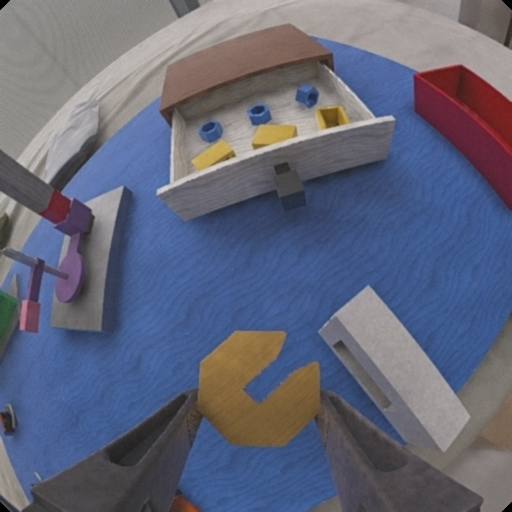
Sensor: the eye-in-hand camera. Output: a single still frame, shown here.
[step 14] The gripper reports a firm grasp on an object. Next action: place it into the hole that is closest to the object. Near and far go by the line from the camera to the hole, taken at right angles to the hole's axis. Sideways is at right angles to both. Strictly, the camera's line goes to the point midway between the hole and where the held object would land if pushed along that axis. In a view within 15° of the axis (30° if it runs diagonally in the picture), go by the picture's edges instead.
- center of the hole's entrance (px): (364, 378)
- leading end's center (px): (299, 349)
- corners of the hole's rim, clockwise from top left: (332, 345), (340, 339), (398, 412), (384, 410)
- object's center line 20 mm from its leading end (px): (263, 385)
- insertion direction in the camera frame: [0.83, -0.50, 0.26]
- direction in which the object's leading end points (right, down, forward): [0.72, -0.62, 0.32]
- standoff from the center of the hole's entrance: 18.7 mm
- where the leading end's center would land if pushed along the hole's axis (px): (334, 322)
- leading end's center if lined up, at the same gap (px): (334, 404)
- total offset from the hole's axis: 33.6 mm
